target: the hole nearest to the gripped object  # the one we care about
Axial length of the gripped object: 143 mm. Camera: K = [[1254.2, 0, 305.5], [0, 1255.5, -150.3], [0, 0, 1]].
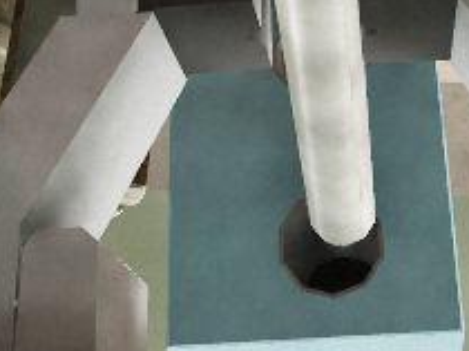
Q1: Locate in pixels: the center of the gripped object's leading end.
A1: [342, 213]

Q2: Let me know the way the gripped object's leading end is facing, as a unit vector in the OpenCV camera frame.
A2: [0.07, 0.66, 0.75]

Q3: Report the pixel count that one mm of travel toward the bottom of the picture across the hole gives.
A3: 7.0

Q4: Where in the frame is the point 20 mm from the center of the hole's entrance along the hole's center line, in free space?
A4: [321, 205]

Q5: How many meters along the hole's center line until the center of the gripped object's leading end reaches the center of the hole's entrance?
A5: Hard to tell from nearly end-on: about 0.0070 to 0.0270 m. A look from the side would help.

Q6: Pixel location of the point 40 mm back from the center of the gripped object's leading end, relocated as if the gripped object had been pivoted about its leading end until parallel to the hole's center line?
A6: [322, 113]

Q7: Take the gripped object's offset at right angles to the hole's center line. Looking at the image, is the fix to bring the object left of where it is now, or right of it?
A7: The fix is to bring it left.

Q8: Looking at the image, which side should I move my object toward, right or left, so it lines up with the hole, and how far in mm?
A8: Left, 2.6 mm

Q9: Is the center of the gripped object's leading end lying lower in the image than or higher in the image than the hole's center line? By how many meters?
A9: 0.0000 m

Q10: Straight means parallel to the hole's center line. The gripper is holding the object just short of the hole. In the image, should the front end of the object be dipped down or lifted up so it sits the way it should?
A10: up

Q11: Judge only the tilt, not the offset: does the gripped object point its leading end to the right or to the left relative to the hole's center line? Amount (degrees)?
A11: 0°
